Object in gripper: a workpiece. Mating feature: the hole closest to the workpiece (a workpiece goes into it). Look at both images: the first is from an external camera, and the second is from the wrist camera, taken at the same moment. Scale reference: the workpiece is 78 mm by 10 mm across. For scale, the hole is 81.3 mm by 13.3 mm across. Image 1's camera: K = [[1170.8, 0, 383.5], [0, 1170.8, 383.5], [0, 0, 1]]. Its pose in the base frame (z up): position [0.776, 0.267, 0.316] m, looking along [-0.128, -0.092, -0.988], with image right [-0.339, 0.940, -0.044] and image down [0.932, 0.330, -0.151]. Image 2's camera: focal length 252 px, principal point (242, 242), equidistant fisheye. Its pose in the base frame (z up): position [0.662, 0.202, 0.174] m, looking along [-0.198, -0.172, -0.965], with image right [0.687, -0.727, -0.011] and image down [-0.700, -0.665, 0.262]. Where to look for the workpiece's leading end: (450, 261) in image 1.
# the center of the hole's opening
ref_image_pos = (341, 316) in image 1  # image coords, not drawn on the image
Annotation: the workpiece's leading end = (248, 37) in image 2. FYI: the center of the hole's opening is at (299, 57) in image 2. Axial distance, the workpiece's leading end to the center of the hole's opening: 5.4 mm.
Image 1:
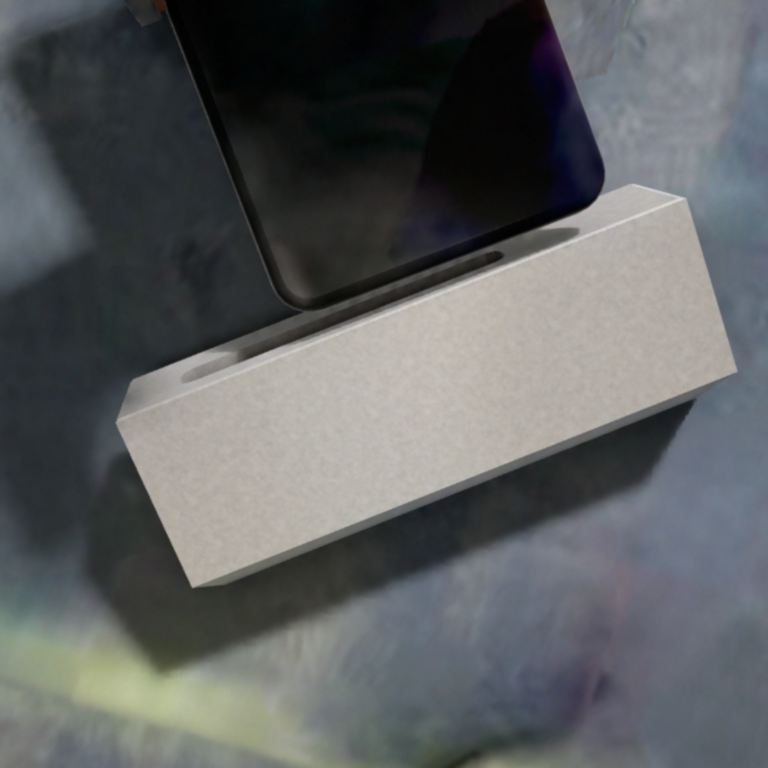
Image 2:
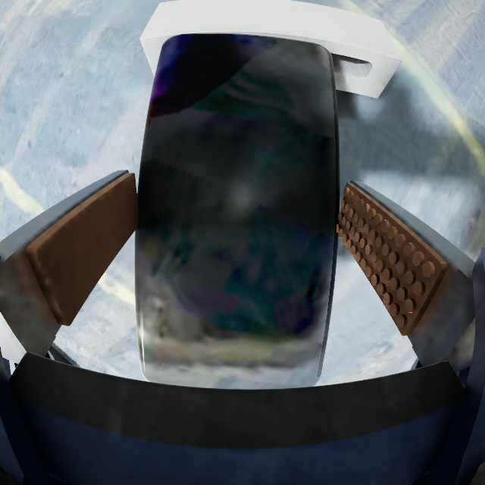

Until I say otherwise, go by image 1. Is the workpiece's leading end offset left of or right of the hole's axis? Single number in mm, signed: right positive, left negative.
28
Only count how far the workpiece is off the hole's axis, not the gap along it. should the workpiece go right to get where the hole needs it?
no
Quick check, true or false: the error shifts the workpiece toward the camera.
True
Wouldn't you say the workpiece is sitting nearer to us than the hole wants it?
Yes
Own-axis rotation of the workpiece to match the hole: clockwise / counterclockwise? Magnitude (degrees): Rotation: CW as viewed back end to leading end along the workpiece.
Counterclockwise, 2°
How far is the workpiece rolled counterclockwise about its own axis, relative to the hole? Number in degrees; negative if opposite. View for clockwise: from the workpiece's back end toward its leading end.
-2
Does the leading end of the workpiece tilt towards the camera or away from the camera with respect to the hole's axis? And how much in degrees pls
Towards, 13°
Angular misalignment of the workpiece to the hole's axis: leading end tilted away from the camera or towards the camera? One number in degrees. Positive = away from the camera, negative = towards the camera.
-13
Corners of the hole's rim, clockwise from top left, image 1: (181, 372), (496, 248), (508, 257), (178, 386)
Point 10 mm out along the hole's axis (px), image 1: (326, 276)
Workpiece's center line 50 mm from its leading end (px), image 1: (370, 47)
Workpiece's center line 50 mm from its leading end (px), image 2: (242, 129)
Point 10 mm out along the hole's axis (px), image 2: (301, 69)
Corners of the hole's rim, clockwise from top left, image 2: (220, 43), (374, 63), (365, 78), (221, 62)
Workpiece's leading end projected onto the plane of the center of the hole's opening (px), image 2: (248, 32)
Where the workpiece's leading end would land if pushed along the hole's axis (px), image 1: (459, 284)
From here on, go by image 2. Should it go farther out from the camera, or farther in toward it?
Farther out from the camera, 18 mm.
